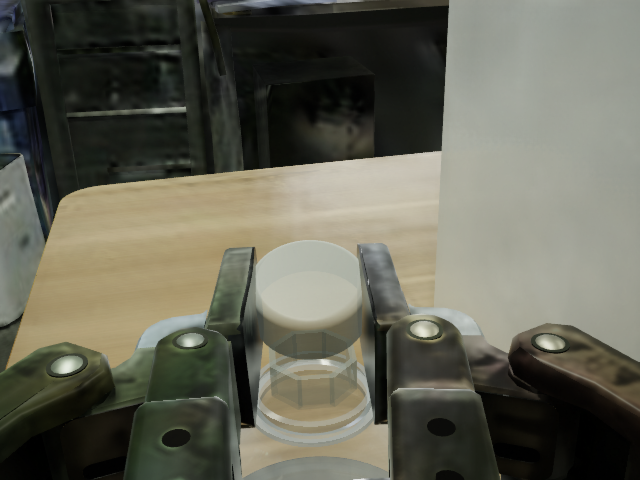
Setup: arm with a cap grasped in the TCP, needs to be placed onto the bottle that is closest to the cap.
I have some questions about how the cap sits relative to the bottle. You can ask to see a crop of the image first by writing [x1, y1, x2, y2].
[210, 230, 380, 400]
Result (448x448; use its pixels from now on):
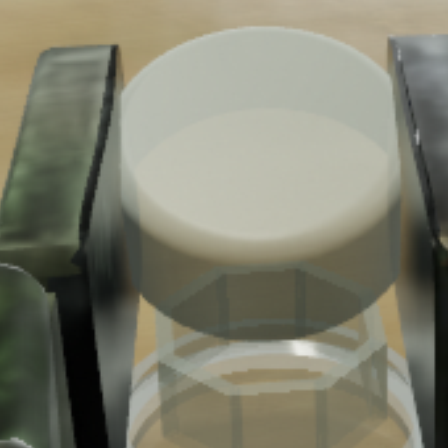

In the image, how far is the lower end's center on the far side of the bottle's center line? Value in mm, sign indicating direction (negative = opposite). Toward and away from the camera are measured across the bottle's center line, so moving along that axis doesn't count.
4.7

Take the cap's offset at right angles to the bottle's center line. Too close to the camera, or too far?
Too far.

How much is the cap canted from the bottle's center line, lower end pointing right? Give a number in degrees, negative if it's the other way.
1

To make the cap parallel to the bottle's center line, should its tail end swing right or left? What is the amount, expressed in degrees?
1° right

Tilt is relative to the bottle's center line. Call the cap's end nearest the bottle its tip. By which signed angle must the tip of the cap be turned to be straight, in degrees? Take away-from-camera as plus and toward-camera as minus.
-19°

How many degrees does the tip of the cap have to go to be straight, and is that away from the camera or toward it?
19°, toward the camera

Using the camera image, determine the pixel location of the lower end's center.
(264, 218)

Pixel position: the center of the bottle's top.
(268, 324)

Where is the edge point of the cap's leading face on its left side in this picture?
(113, 225)

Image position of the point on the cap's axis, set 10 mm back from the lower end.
(259, 138)

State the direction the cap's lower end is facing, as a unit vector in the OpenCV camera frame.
[0.03, 0.72, 0.70]

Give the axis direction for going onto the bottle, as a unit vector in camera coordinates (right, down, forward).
[0.03, 0.90, 0.43]

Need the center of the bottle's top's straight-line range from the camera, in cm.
15.5 cm

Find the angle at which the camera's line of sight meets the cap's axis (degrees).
40

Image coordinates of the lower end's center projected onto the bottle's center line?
(265, 248)
